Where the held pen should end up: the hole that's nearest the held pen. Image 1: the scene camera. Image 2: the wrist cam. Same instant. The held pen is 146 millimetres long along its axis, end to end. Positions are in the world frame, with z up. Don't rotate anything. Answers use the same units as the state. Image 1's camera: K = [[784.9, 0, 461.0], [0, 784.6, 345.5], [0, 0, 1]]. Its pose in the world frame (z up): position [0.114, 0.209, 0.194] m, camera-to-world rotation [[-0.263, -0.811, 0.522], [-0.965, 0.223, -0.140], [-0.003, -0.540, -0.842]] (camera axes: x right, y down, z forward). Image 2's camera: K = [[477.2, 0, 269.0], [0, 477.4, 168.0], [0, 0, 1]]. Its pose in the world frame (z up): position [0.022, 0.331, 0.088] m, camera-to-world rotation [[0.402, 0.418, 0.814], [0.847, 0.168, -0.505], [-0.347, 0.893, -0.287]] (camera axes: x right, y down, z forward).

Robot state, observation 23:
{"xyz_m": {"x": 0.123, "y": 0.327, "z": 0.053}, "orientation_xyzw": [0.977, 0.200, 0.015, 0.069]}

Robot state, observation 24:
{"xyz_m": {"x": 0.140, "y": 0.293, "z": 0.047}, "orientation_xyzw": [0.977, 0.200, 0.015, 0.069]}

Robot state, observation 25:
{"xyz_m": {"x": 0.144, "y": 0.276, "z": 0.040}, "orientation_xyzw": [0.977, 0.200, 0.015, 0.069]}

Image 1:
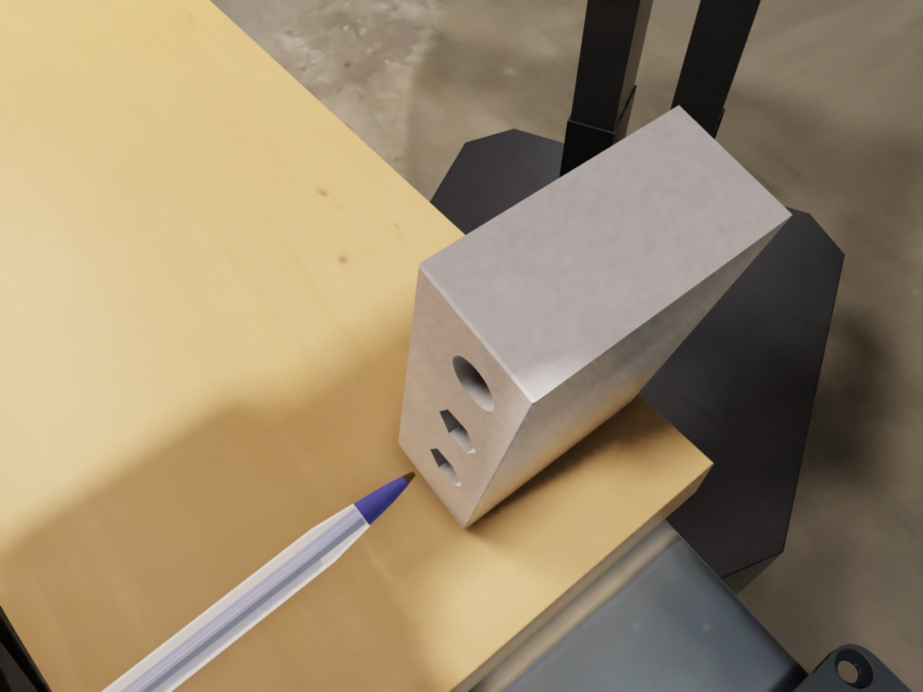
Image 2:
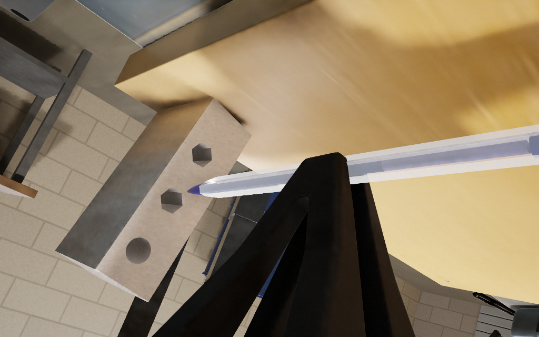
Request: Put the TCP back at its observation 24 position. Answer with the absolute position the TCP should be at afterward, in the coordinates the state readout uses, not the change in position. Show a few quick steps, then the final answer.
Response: Now at {"x": 0.144, "y": 0.276, "z": 0.040}
Move by {"x": -0.004, "y": 0.017, "z": 0.007}
x: 0.144 - 0.004 = 0.140
y: 0.276 + 0.017 = 0.293
z: 0.040 + 0.007 = 0.047
=> {"x": 0.140, "y": 0.293, "z": 0.047}

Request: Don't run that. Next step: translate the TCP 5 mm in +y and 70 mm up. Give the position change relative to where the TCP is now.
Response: {"x": 0.000, "y": 0.005, "z": 0.070}

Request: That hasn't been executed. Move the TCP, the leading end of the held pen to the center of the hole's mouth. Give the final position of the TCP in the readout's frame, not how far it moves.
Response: {"x": 0.148, "y": 0.266, "z": 0.045}
